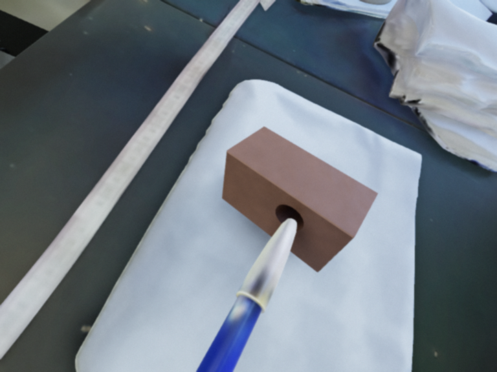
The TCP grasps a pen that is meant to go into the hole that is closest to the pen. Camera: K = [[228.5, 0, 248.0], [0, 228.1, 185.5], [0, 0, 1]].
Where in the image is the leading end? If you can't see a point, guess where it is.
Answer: [292, 221]
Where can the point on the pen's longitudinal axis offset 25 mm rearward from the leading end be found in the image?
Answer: [265, 272]
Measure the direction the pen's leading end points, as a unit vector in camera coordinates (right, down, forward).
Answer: [0.48, -0.59, 0.65]
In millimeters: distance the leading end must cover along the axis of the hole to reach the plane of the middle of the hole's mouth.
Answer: 3 mm
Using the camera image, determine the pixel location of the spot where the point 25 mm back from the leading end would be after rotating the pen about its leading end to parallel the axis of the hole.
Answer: [254, 266]
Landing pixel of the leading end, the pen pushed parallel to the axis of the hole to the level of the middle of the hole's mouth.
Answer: [296, 216]
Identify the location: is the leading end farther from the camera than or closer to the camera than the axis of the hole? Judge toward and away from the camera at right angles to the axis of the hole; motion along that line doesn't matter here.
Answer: Closer
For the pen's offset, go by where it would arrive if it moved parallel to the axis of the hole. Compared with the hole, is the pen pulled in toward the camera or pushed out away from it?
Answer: Pulled in
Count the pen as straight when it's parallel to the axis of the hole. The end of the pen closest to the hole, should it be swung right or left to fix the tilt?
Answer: It should be swung right.
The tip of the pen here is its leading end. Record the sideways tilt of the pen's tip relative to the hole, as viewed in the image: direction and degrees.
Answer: Left, 9°
